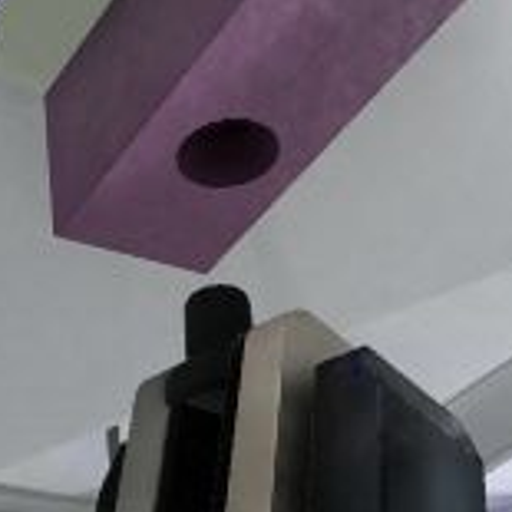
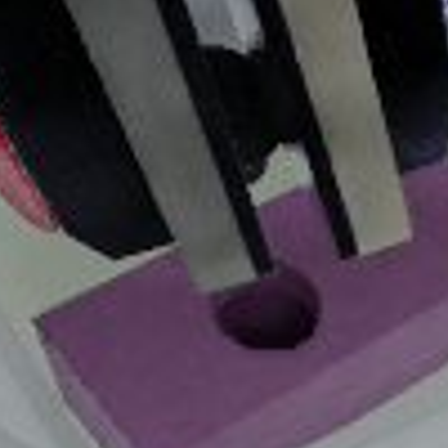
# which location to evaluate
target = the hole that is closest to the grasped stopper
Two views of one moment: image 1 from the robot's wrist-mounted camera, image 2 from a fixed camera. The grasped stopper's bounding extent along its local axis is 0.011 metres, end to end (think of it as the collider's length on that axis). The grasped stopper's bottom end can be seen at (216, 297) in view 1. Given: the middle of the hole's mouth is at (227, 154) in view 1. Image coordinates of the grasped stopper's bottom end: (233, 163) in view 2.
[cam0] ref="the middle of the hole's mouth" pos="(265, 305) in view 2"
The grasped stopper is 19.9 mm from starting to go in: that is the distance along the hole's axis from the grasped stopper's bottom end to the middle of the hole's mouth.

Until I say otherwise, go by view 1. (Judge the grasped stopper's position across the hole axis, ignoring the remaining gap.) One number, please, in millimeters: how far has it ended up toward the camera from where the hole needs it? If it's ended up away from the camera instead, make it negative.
+4 mm
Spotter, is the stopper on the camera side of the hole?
Yes
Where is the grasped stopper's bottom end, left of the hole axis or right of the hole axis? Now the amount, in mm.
4 mm left
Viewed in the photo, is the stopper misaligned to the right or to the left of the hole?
Left
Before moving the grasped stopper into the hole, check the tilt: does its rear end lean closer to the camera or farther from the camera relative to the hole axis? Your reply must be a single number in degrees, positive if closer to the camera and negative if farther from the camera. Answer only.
-4
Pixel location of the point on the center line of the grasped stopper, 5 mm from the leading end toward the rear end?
(220, 346)
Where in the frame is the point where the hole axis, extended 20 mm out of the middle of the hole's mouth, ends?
(260, 312)
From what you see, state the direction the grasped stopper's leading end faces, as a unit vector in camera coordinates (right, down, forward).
[-0.10, -0.78, 0.61]
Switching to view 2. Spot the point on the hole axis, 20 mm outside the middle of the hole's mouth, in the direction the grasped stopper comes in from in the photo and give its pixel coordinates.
(264, 208)
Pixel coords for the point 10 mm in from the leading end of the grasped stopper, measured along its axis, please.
(219, 104)
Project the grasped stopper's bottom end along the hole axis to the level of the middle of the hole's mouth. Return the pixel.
(239, 265)
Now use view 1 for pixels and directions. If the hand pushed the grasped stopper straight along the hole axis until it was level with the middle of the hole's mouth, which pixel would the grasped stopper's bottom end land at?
(187, 138)
